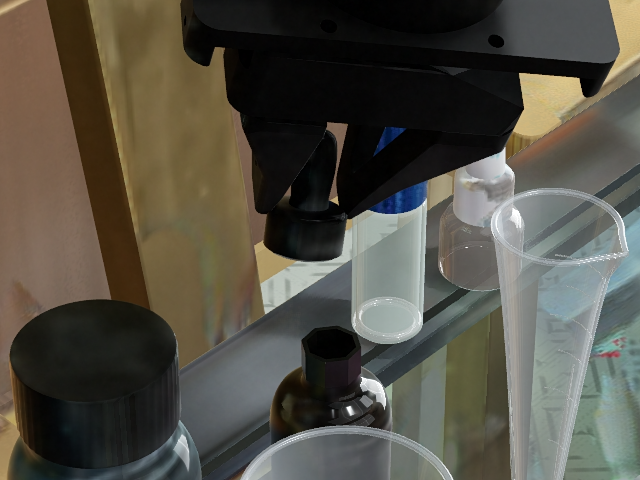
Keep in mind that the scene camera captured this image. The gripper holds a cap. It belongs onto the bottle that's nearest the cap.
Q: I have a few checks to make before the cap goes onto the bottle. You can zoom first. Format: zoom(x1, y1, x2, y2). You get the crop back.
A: zoom(140, 40, 490, 390)
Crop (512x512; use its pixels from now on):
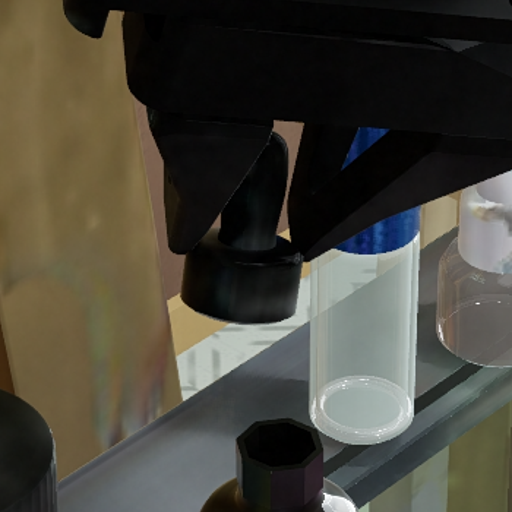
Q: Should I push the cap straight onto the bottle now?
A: No. Swing the cap's top 7.6 degrees to the left and 16.0 degrees toward the viewer, pivoting on its bottom. Move the cap 7.9 mm to the right and 1.5 mm toward the viewer. Then push it straight on.
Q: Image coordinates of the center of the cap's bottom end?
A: (237, 307)
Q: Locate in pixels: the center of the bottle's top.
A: (279, 444)
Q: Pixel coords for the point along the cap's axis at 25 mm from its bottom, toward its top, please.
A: (254, 180)
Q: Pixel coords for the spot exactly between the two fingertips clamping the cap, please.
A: (236, 229)
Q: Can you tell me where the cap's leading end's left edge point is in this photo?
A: (179, 300)
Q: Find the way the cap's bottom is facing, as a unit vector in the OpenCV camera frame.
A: [-0.13, 0.94, 0.32]
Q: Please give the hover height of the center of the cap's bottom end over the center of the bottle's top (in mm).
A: 31.3 mm
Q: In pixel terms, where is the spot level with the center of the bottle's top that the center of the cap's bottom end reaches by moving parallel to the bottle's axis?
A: (238, 439)
